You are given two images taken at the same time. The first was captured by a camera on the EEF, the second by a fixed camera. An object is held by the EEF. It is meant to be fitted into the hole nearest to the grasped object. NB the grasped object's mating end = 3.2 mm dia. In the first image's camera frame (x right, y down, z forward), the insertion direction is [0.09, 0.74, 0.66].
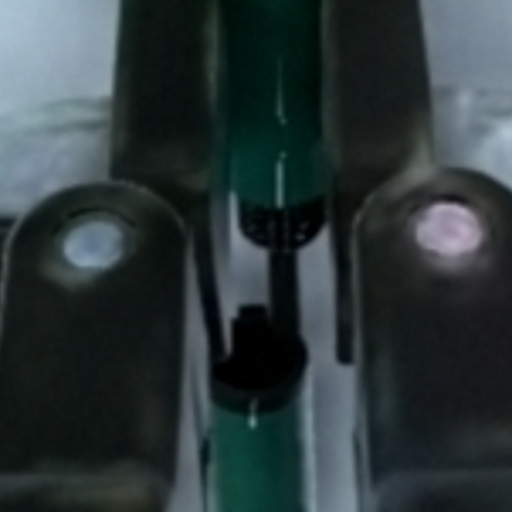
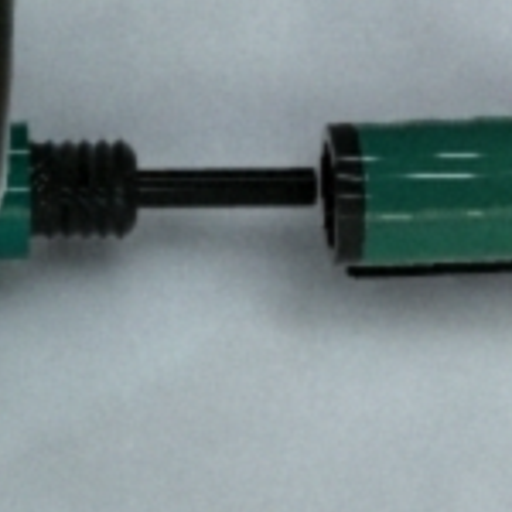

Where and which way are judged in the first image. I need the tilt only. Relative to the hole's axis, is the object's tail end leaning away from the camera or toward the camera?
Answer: Toward
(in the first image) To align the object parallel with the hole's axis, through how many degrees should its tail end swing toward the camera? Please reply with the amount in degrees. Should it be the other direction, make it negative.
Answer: -4
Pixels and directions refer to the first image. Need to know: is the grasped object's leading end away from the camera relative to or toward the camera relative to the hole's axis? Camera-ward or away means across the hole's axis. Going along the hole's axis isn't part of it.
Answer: Away
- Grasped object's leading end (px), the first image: (286, 328)
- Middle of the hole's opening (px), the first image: (251, 356)
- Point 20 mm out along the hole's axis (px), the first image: (242, 204)
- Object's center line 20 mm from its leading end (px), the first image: (279, 185)
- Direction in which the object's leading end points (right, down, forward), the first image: [0.10, 0.70, 0.71]
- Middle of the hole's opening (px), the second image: (329, 195)
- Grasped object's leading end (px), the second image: (314, 187)
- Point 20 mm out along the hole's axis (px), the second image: (74, 208)
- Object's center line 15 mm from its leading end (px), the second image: (129, 189)
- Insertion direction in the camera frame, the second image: [1.00, -0.05, 0.06]
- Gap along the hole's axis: 0.6 mm
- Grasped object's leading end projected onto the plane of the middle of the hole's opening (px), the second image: (321, 186)
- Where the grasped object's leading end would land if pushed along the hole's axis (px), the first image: (286, 332)
